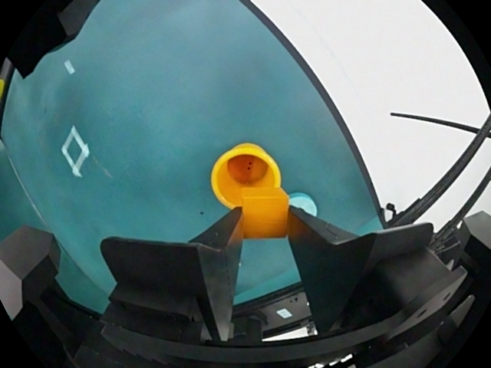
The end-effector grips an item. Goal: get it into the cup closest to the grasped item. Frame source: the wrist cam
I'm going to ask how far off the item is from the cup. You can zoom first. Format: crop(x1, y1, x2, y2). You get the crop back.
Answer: crop(180, 110, 320, 250)
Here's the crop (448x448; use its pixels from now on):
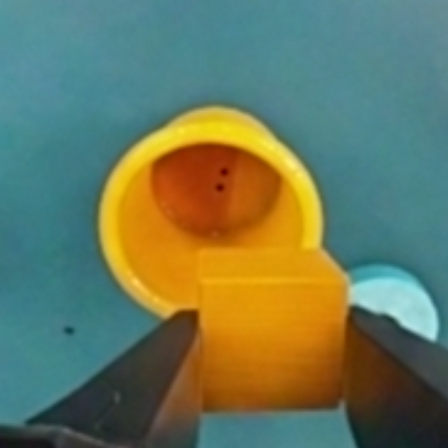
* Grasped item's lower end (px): [260, 305]
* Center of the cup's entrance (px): [209, 233]
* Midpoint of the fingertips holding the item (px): [260, 334]
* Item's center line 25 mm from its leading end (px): [273, 349]
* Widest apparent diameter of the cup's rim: 189 px
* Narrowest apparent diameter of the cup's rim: 174 px
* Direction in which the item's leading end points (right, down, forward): [-0.01, -0.19, 0.98]
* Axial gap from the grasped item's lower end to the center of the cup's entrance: 37.5 mm
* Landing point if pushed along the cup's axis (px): [254, 238]
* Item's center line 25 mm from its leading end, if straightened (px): [265, 373]
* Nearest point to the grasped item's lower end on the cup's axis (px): [202, 298]
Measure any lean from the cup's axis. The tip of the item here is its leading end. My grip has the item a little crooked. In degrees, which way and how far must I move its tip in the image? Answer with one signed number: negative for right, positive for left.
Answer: -3°
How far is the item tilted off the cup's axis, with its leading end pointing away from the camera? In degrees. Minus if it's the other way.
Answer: 11
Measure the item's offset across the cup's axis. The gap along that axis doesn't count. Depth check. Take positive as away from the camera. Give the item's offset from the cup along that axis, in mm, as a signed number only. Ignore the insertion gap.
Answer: +1.5
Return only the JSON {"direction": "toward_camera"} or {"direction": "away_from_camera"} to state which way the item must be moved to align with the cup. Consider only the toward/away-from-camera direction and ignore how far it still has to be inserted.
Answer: {"direction": "toward_camera"}
